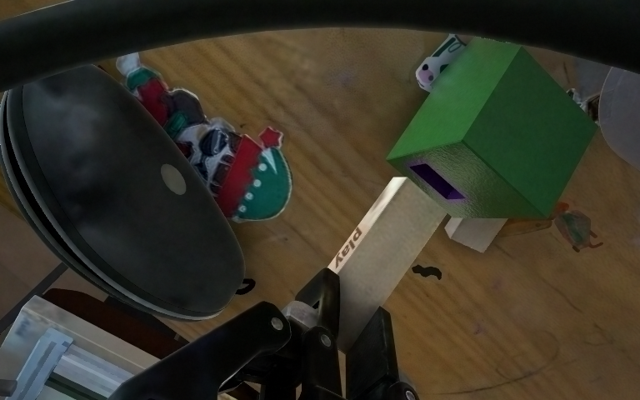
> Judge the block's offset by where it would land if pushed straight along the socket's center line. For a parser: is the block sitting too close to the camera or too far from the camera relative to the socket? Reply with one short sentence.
It is too close to the camera.

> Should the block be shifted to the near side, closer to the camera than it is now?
No

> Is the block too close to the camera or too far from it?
Too close

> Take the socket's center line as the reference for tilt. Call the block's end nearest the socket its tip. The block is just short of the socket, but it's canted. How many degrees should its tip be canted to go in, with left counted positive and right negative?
+3.0°

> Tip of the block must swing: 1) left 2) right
1

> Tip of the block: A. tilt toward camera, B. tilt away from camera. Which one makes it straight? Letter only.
B
